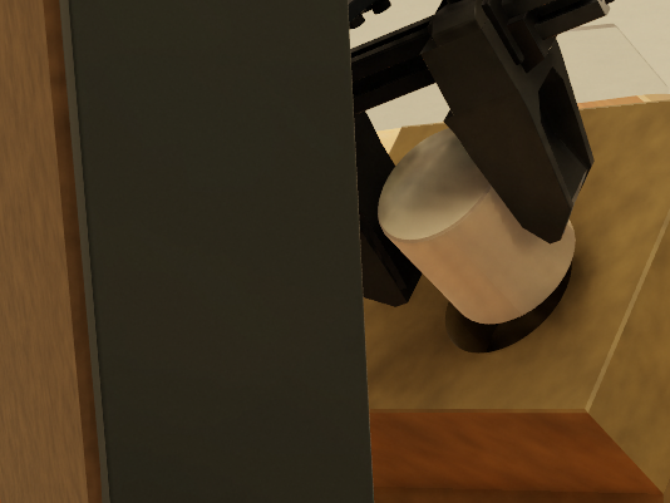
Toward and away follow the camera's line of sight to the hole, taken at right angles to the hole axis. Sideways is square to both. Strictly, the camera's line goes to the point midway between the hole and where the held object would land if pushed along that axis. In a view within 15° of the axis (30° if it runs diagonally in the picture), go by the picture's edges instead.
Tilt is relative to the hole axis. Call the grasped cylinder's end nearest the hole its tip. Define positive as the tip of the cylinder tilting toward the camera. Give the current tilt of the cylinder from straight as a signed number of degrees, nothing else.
-2
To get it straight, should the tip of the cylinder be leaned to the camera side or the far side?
Lean it 2° to the camera side.
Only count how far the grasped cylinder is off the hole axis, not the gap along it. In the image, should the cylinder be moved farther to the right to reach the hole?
No
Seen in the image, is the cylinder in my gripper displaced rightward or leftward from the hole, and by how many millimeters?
Rightward, 4.7 mm
